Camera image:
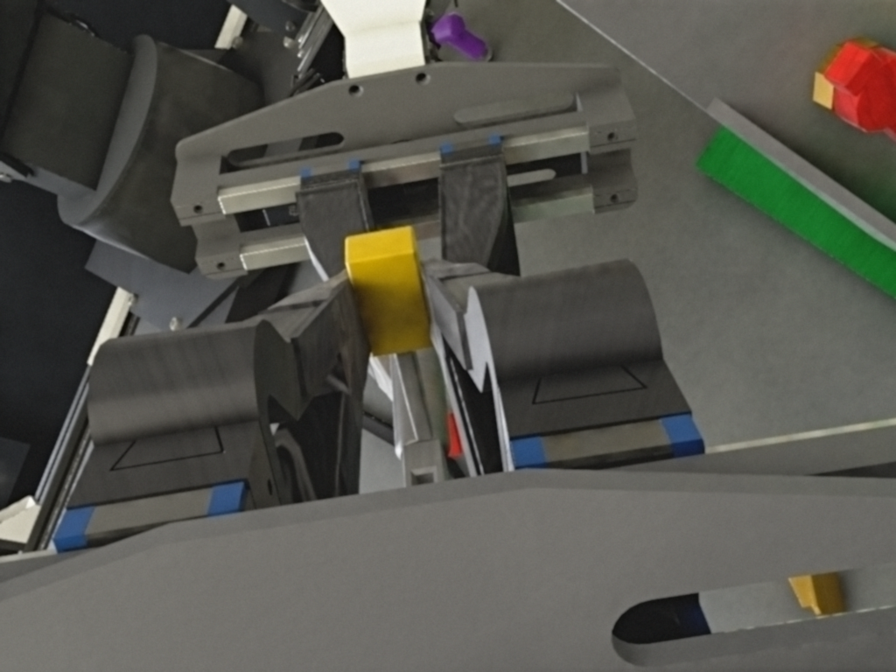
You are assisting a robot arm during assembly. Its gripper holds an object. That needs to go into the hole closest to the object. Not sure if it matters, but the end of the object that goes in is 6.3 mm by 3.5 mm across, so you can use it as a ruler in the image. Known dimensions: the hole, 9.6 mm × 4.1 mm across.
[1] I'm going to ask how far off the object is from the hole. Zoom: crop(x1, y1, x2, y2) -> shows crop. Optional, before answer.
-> crop(230, 250, 510, 530)
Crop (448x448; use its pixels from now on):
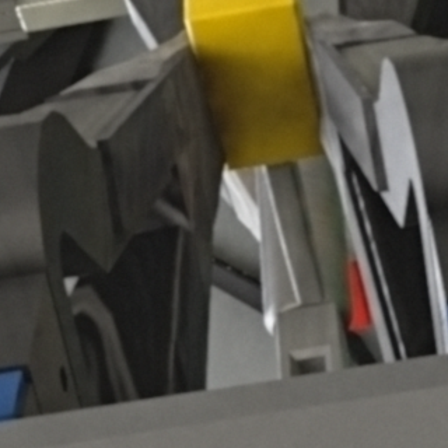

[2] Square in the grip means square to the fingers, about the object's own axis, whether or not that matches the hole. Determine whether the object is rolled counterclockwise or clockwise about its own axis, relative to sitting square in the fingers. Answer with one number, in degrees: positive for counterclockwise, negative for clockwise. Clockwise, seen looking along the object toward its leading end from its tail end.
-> -1

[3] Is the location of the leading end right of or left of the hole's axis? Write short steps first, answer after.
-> Leading end at (311, 294), hole at (312, 380)
Gap along the axis ≈ 19.4 mm
Pushed straight in, it lands at (335, 387)
Its miss has a component of 21.1 px right
Scale that way ≈ 7.42 px/mm
Offset = 21.1 / 7.42 = 2.8 mm
Answer: Right

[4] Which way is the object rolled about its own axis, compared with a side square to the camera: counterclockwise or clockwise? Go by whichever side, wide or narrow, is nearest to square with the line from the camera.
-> Clockwise

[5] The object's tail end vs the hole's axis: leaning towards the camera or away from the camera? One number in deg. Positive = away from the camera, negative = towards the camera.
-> 3

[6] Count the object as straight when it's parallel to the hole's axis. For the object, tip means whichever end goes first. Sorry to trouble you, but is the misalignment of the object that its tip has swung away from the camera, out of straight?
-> No

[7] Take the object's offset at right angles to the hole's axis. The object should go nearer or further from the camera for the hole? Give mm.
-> Further, 2.2 mm.

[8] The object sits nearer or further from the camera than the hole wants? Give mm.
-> Nearer, 2.2 mm.
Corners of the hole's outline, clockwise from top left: (293, 354), (325, 349), (331, 407), (297, 413)
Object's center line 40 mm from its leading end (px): (252, 46)
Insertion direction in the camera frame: [0.15, 0.71, 0.69]
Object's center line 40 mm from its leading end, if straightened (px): (250, 58)
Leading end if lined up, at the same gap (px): (286, 287)
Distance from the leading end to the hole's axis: 3.6 mm
